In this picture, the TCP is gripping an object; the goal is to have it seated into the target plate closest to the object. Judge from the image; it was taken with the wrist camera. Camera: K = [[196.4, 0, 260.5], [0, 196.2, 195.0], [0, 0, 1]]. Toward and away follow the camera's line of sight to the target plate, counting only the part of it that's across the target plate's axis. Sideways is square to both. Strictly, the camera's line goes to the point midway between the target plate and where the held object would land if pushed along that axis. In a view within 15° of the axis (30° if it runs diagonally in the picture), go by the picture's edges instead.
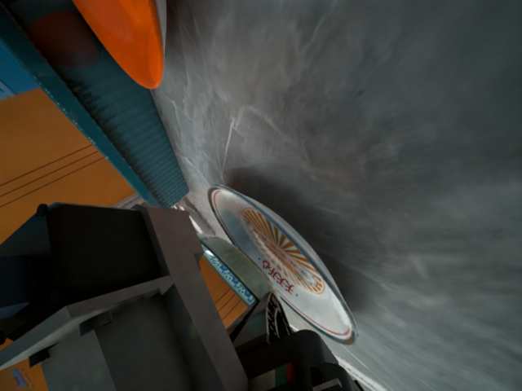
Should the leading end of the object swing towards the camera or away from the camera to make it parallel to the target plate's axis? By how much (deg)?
towards, 2°
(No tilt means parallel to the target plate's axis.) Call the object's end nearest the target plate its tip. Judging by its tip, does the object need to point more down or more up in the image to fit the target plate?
down
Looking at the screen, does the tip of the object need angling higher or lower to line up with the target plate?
Lower
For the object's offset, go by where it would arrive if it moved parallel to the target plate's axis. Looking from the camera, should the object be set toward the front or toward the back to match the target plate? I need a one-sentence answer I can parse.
It should be set toward the front.
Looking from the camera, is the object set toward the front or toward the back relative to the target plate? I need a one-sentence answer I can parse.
It is set toward the back.
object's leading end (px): (249, 267)
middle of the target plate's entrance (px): (265, 262)
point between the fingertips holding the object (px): (270, 300)
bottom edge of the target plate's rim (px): (335, 340)
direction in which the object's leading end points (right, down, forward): [0.67, -0.60, 0.45]
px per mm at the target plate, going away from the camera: 0.2
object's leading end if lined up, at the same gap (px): (258, 270)
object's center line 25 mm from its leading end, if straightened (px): (232, 285)
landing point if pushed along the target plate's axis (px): (256, 261)
